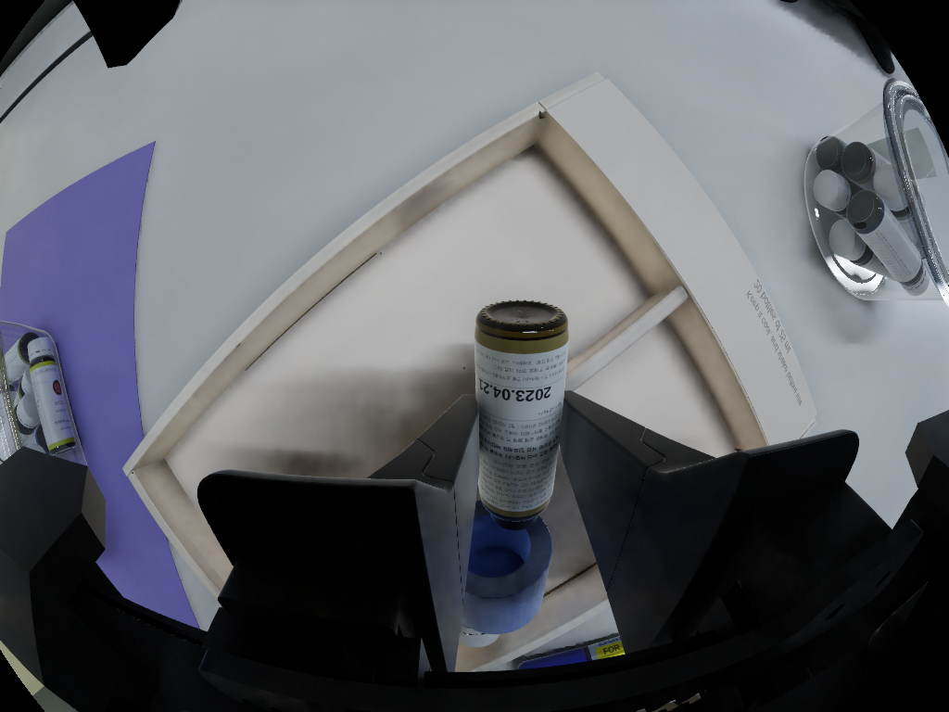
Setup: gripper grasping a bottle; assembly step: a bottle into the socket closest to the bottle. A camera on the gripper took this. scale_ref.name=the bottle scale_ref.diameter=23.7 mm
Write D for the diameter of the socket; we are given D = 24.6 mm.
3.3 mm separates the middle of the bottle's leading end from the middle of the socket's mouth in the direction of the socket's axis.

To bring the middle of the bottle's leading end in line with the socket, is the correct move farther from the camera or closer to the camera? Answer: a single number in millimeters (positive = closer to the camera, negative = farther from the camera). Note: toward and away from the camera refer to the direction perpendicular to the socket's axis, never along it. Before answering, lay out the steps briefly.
Leading end at (514, 512), socket at (492, 544)
Gap along the axis ≈ 3.3 mm
Pushed straight in, it lands at (514, 517)
Its miss has a component of 26.1 px farther from the camera
Scale that way ≈ 2.48 px/mm
Offset = 26.1 / 2.48 = 10.5 mm
Answer: 10.5
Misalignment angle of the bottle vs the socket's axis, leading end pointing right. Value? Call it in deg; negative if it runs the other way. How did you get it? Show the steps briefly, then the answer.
Leading end at (514, 512)
50 mm back along its center line: (520, 383)
If it were straight, that would be at (514, 400)
The difference has a component of 7.4 px right
At about 3.88 px/mm, that's 7.4 / 3.88 = 1.9 mm
Its tail end leans asin(1.9 / 50) = 2° that way, so its leading end points left
Answer: -2
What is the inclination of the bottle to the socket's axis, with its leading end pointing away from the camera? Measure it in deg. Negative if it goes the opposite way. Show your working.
Leading end at (514, 512)
50 mm back along its center line: (520, 383)
If it were straight, that would be at (514, 400)
The difference has a component of 18.7 px farther from the camera
At about 2.43 px/mm, that's 18.7 / 2.43 = 7.7 mm
Its tail end leans asin(7.7 / 50) = 9° that way, so its leading end points closer to the camera
Answer: -9
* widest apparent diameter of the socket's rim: 75 px
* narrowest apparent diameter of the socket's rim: 63 px
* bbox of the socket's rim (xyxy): [455, 514, 530, 577]
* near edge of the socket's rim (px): (492, 577)
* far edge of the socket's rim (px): (492, 514)
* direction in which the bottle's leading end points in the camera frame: [0.03, 0.91, 0.41]
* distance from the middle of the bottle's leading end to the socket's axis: 12.9 mm
